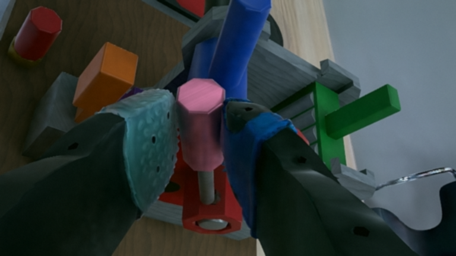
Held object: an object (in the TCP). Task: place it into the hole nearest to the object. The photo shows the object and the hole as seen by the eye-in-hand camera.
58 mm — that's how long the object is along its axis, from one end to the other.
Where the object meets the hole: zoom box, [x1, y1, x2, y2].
[150, 140, 250, 240]
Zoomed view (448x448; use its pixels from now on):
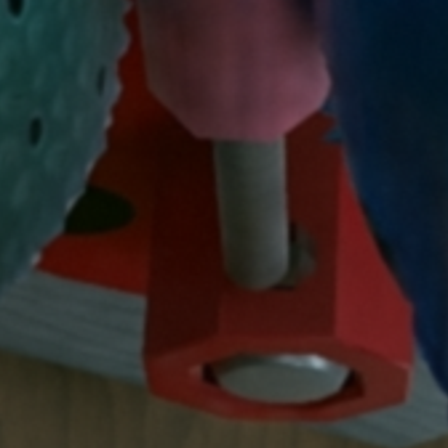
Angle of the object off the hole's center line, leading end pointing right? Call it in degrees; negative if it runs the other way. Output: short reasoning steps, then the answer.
Leading end at (257, 272)
30 mm back along its center line: (243, 69)
If it were straight, that would be at (249, 108)
The difference has a component of 5.4 px left
At about 15.12 px/mm, that's 5.4 / 15.12 = 0.4 mm
Its rear end leans asin(0.4 / 30) = 1° that way, so its leading end points right
Answer: 1
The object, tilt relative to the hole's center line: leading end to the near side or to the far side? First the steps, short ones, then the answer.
Leading end at (257, 272)
30 mm back along its center line: (243, 69)
If it were straight, that would be at (249, 108)
The difference has a component of 40.5 px to the far side
At about 13.48 px/mm, that's 40.5 / 13.48 = 3.0 mm
Its rear end leans asin(3.0 / 30) = 6° that way, so its leading end points to the near side
Answer: near side
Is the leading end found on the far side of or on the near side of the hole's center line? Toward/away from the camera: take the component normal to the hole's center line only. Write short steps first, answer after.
Leading end at (257, 272), hole at (279, 254)
Gap along the axis ≈ 0.9 mm
Pushed straight in, it lands at (257, 276)
Its miss has a component of 21.2 px to the near side
Scale that way ≈ 11.79 px/mm
Offset = 21.2 / 11.79 = 1.8 mm
Answer: near side
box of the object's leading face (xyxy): [228, 247, 285, 298]
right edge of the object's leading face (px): (285, 271)
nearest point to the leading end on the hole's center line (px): (279, 250)
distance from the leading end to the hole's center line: 2.6 mm
